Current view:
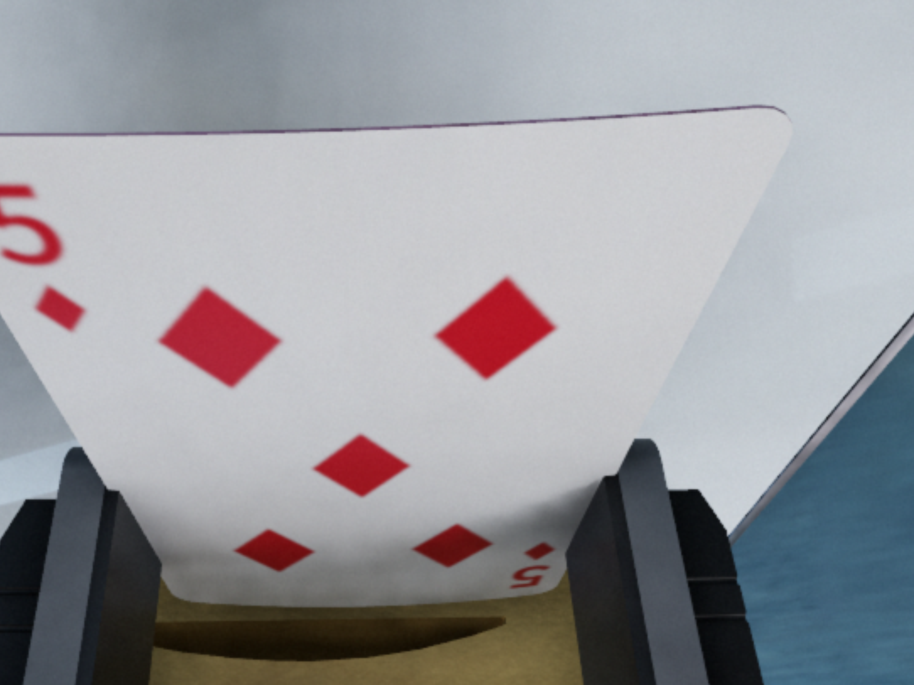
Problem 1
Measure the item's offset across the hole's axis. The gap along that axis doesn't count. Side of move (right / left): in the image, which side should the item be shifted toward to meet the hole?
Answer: Left

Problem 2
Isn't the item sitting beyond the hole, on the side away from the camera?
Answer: Yes

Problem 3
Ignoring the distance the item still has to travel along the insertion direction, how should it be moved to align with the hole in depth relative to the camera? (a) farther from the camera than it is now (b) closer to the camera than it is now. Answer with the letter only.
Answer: b

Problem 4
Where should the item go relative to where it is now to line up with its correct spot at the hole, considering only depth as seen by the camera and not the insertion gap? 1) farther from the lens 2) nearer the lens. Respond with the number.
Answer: 2

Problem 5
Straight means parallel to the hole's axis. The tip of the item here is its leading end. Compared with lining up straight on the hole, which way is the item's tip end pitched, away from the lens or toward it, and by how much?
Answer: Away from the lens, 3.5°

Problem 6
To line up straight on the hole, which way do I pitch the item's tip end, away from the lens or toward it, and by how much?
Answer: Toward the lens, 3.5°

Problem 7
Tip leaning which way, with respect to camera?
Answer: Away from the camera.

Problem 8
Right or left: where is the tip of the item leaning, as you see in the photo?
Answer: right

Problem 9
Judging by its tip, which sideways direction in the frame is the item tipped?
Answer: Right
